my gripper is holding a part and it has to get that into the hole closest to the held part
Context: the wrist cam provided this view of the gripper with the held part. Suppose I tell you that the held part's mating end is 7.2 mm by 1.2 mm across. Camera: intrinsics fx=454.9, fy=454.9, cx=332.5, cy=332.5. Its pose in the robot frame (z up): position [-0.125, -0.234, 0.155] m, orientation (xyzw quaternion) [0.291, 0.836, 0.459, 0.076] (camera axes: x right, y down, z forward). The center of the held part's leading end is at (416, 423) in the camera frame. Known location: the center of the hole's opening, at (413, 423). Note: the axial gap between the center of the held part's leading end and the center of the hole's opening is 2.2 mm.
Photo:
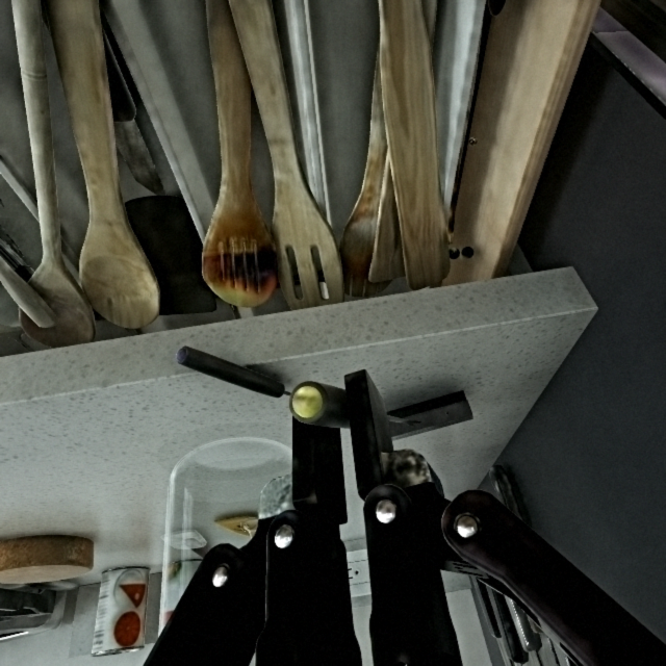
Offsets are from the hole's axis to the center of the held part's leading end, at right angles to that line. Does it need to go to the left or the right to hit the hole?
left

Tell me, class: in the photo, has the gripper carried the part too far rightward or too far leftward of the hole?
It has carried it too far rightward.

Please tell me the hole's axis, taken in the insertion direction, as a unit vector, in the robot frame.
[0.23, 0.94, -0.26]

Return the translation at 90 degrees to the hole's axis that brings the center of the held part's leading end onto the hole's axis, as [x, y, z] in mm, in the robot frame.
[2.3, -0.9, -1.3]

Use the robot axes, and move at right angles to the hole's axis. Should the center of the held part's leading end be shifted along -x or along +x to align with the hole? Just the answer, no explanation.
+x

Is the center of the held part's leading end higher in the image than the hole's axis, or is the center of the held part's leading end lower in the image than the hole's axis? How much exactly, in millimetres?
Lower, 0.7 mm

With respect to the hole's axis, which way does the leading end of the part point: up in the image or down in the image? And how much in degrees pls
Up, 3°

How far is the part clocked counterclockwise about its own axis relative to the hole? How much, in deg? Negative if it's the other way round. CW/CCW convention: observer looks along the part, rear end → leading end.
6

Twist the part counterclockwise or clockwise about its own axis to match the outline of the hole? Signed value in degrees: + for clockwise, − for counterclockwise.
6

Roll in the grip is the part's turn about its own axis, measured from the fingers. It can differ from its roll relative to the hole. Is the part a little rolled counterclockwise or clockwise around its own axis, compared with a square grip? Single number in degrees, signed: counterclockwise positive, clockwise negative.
6
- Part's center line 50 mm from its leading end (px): (406, 421)
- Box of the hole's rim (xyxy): [408, 420, 418, 425]
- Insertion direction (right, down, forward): [0.30, 0.27, 0.92]
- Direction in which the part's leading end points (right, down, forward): [0.30, 0.21, 0.93]
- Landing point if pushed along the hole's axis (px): (417, 423)
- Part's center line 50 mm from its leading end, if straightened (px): (406, 417)
